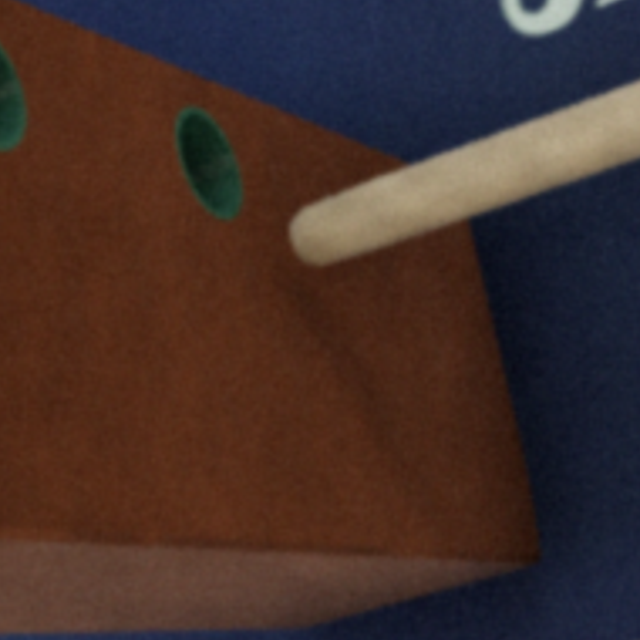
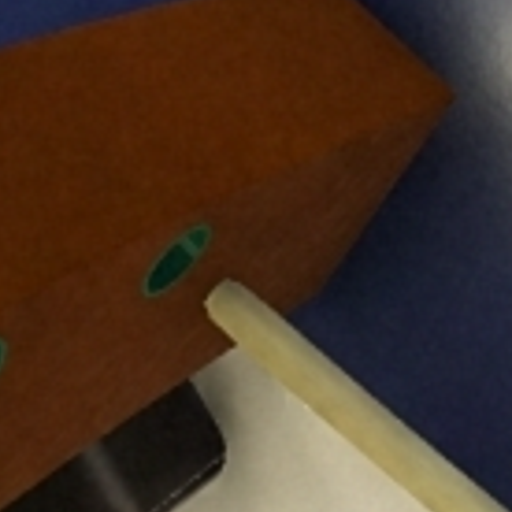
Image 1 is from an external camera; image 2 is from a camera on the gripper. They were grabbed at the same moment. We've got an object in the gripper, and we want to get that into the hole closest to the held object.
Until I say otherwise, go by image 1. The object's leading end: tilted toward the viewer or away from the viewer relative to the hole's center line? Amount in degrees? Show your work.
Leading end at (300, 241)
10 mm back along its center line: (427, 196)
If it were straight, that would be at (422, 193)
The difference has a component of 3.8 px away from the viewer
At about 5.3 px/mm, that's 3.8 / 5.3 = 0.7 mm
Its back end leans asin(0.7 / 10) = 4° that way, so its leading end points toward the viewer
So: Toward, 4 degrees
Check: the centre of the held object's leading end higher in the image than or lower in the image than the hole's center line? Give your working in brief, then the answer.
Leading end at (300, 241), hole at (209, 163)
Gap along the axis ≈ 2.3 mm
Pushed straight in, it lands at (273, 252)
Its miss has a component of 106.3 px toward the bottom of the picture
Scale that way ≈ 14.18 px/mm
Offset = 106.3 / 14.18 = 7.5 mm
So: Lower
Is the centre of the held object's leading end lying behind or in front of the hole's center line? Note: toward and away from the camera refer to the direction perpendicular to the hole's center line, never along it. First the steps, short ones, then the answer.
Image 1: leading end at (300, 241), hole at (209, 163)
Image 2: leading end at (216, 292), hole at (177, 260)
Let g be the gap along the axis, d the offset away from image 1's camera, and s the offset downward in image 1
s ≈ 7.5 mm
In image 1 it looks 3.9 mm out along the axis: 0.9 g + 0.44 d - 0.01 s = 3.9
In image 2 it looks -0.5 mm across the axis (down is positive): -0.89 d + 0.46 s = -0.5
Solving: g = 2.2 mm, d = 4.4 mm
So: Behind
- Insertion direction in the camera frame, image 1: [-0.82, 0.25, 0.52]
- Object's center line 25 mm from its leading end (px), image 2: (408, 459)
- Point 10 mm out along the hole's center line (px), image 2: (251, 335)
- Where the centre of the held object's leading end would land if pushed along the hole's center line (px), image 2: (201, 277)
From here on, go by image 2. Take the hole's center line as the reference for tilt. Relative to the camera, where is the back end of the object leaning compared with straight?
Away from the camera
